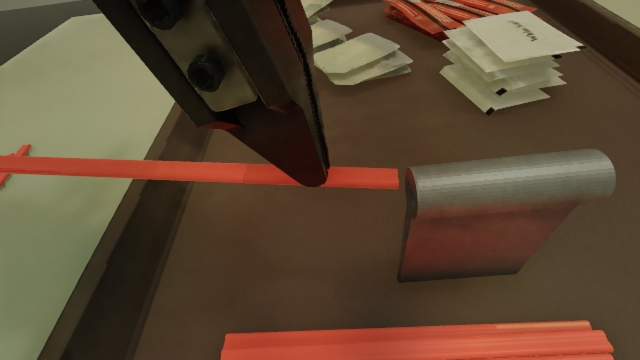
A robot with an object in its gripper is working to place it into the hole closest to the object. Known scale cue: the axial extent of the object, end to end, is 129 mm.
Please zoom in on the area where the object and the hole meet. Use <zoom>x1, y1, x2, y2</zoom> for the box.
<zoom>300, 130, 430, 260</zoom>
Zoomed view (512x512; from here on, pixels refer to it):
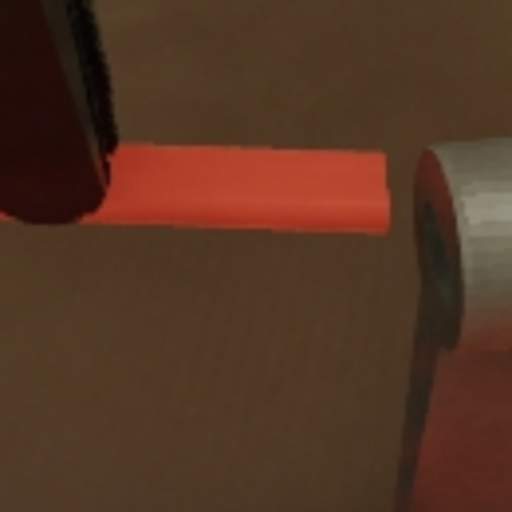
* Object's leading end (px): [384, 192]
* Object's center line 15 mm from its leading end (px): [169, 184]
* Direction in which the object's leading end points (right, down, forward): [0.99, 0.04, -0.10]
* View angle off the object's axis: 81 deg
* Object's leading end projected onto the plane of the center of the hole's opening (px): [427, 188]
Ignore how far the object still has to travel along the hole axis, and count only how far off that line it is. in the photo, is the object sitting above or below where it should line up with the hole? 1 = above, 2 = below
1
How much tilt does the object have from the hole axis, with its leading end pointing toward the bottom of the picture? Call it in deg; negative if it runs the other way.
8
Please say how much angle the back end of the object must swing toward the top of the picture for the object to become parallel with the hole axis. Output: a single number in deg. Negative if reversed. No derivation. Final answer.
-8
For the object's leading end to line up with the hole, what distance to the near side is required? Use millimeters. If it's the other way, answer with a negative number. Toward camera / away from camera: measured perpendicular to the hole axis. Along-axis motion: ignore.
1
